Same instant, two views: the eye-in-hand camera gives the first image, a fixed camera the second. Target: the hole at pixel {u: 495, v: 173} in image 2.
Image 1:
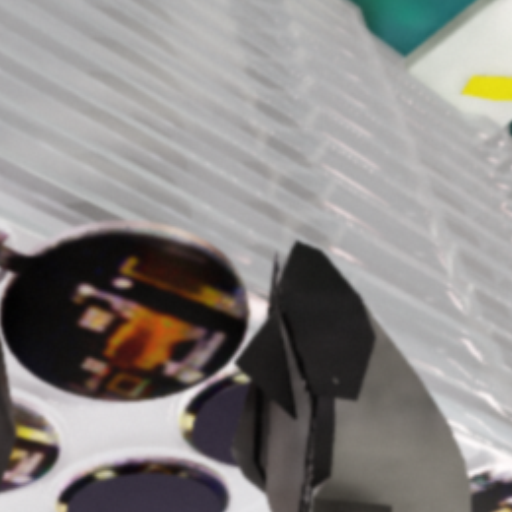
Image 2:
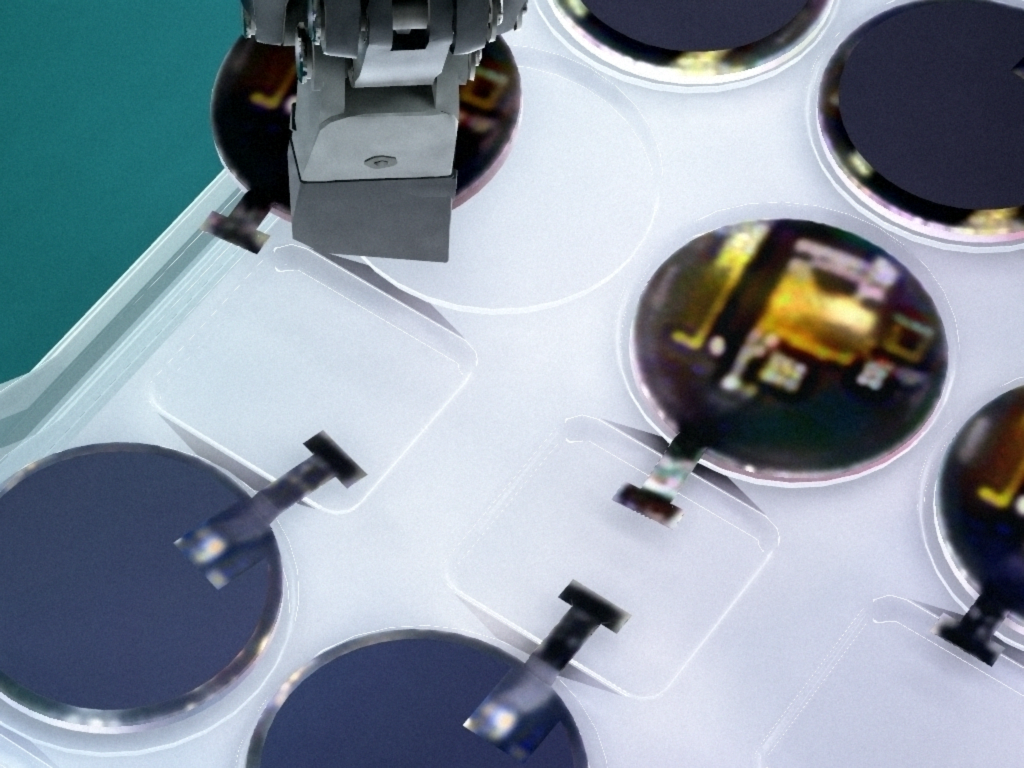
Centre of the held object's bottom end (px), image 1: (125, 310)
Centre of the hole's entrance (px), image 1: (93, 341)
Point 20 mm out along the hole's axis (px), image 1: (90, 433)
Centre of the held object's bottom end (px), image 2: (367, 111)
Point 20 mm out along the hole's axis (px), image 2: (500, 86)
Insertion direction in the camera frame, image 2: [-0.04, 0.58, 0.82]
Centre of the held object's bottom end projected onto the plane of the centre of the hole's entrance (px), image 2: (366, 139)
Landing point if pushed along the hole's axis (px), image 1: (125, 282)
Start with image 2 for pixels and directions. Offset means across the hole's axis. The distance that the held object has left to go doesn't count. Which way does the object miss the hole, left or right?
left
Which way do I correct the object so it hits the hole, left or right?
right
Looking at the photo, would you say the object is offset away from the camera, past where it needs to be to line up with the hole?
Yes
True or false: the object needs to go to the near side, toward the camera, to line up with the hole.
True
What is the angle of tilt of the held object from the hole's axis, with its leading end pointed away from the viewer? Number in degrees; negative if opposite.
1
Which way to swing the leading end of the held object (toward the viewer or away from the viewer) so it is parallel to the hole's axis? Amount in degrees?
Toward, 1°
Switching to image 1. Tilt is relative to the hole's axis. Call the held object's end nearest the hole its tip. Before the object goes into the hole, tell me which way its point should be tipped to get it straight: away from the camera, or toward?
Toward
